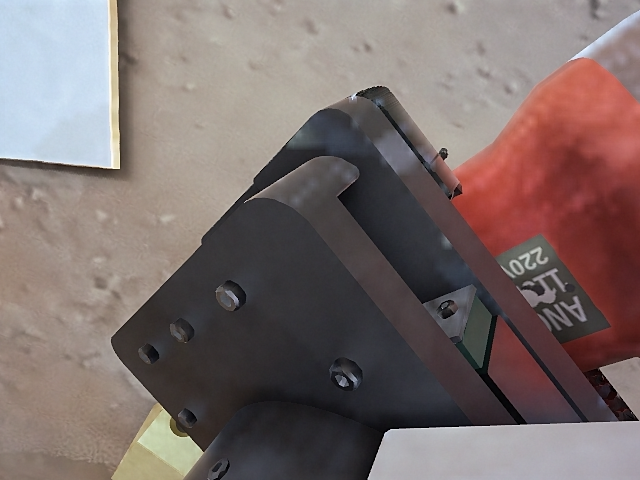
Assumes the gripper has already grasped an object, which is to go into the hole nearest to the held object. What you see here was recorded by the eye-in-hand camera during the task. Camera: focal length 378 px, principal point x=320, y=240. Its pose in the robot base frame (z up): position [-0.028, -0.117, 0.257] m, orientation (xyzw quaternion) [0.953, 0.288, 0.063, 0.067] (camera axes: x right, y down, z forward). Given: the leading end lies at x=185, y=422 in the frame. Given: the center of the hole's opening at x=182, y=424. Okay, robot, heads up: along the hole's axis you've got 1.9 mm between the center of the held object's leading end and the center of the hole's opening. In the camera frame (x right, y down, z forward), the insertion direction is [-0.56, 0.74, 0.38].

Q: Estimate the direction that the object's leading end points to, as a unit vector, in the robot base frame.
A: [-0.19, -0.84, -0.51]
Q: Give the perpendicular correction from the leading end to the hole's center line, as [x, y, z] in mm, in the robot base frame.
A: [-0.3, -0.1, 0.2]
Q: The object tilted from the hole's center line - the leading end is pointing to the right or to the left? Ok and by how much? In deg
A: Left, 13°
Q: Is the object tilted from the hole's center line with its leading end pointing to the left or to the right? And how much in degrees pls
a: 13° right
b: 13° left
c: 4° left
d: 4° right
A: b
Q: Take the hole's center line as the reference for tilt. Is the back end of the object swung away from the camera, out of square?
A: No
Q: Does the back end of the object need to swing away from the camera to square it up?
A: Yes
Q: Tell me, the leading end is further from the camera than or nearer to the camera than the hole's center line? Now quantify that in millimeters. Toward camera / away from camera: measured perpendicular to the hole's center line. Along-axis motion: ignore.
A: Further, 0.3 mm
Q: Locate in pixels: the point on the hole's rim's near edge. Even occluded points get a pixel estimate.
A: x=174, y=434
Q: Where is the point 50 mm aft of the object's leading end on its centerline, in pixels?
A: x=232, y=398
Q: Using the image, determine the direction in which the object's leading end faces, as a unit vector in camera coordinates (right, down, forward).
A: [-0.67, 0.50, 0.55]
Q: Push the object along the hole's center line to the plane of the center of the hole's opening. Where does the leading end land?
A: x=183, y=423
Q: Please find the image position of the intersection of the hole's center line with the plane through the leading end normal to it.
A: x=184, y=422
